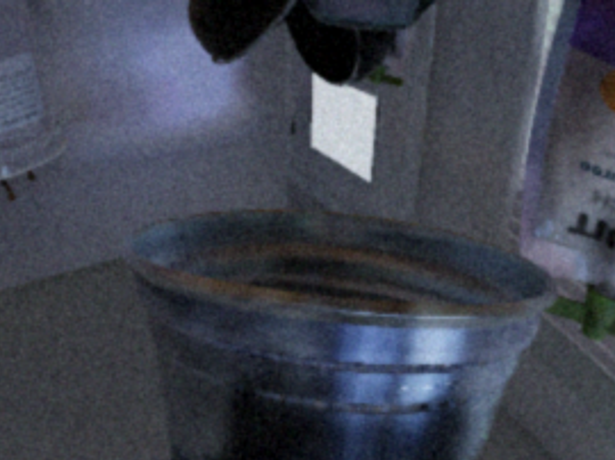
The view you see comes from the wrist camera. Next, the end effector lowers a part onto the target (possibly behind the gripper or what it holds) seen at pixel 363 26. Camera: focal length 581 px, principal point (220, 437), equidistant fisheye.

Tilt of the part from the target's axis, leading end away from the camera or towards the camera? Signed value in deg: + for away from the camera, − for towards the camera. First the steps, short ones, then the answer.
Leading end at (341, 239)
50 mm back along its center line: (322, 435)
If it were straight, that would be at (325, 403)
The difference has a component of 37.3 px towards the camera
At about 2.64 px/mm, that's 37.3 / 2.64 = 14.1 mm
Its tail end leans asin(14.1 / 50) = 16° that way, so its leading end points away from the camera
So: 16
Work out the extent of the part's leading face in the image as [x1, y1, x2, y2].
[122, 208, 559, 307]
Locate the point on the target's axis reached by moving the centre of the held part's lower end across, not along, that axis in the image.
(349, 240)
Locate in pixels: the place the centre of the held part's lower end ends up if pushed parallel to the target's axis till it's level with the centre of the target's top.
(354, 25)
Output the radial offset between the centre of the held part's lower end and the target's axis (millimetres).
1.7 mm
